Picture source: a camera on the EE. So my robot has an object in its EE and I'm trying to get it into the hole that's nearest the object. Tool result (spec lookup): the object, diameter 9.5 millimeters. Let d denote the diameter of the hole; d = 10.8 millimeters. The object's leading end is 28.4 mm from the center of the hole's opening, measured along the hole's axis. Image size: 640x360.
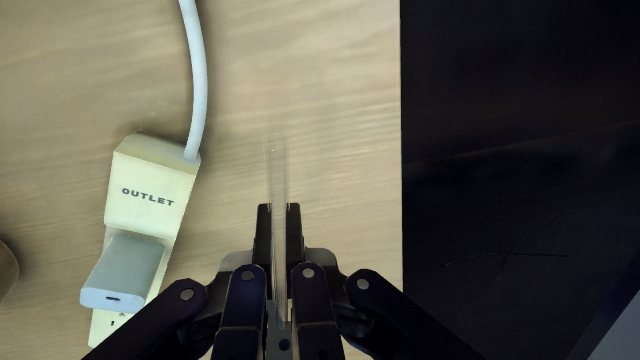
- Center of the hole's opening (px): [284, 344]
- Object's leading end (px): [282, 323]
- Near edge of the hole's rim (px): [284, 350]
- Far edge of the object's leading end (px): [282, 317]
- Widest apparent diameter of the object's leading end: 12 px
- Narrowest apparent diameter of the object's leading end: 11 px
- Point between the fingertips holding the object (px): [279, 219]
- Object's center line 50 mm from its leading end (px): [281, 303]
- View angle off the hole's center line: 27°
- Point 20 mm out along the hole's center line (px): [284, 332]
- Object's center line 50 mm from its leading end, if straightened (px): [281, 287]
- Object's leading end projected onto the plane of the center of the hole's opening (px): [282, 340]

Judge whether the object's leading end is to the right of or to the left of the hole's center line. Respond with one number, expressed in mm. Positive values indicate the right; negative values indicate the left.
-1.7

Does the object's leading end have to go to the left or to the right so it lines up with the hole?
Right

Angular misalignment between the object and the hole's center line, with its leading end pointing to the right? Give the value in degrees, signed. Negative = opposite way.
0

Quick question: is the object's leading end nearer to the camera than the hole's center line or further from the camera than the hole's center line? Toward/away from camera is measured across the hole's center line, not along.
Further

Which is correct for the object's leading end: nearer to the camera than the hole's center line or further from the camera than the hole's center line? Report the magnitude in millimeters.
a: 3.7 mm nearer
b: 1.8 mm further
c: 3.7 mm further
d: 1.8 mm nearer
c

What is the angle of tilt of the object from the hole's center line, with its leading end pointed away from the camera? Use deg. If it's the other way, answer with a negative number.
+14

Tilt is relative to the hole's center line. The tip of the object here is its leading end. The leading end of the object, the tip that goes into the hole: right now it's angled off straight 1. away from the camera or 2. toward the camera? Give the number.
1
